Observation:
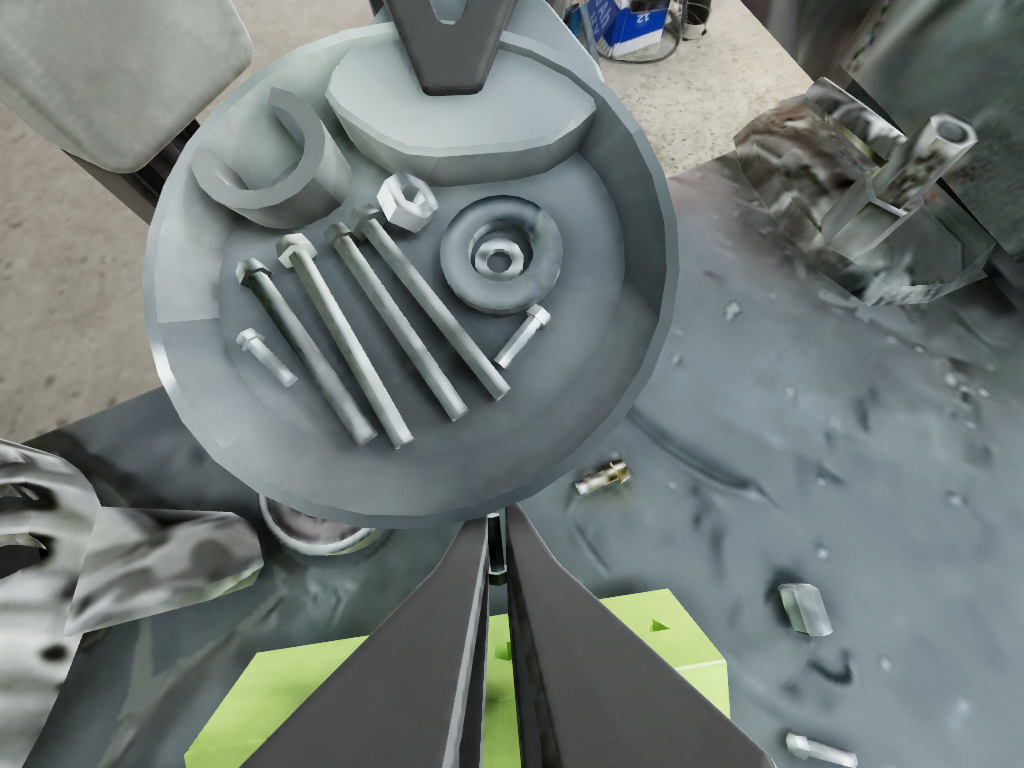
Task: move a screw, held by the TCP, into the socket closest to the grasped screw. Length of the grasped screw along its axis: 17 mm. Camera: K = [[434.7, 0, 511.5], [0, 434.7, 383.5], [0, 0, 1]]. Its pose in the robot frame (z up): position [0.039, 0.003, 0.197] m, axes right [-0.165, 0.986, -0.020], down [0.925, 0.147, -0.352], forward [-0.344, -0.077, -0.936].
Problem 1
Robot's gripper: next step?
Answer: Tilt the screw's back end 5.3° to the near side, pivoting on its leading end. Move the screw 1 mm to the far side. Then slide it straight in.
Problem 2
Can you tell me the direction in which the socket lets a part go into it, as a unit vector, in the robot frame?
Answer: [0.87, 0.24, -0.44]
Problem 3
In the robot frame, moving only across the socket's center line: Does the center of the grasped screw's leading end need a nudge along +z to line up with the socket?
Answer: no
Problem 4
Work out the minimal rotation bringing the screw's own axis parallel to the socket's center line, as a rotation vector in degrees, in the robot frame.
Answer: [-1, 5, 0]
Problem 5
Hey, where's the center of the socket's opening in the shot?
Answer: (507, 651)
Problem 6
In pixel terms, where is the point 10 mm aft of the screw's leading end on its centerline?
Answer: (494, 541)
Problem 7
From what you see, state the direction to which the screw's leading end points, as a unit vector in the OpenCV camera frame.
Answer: [0.10, 0.99, 0.00]
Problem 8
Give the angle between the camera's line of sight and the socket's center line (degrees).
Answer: 53.5
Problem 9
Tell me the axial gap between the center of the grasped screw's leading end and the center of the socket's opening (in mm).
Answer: 19
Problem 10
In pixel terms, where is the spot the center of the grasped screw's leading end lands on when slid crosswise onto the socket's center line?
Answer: (499, 579)
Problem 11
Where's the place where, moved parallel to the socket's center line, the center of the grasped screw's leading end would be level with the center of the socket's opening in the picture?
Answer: (507, 653)
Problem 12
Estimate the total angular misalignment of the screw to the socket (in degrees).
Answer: 5.3
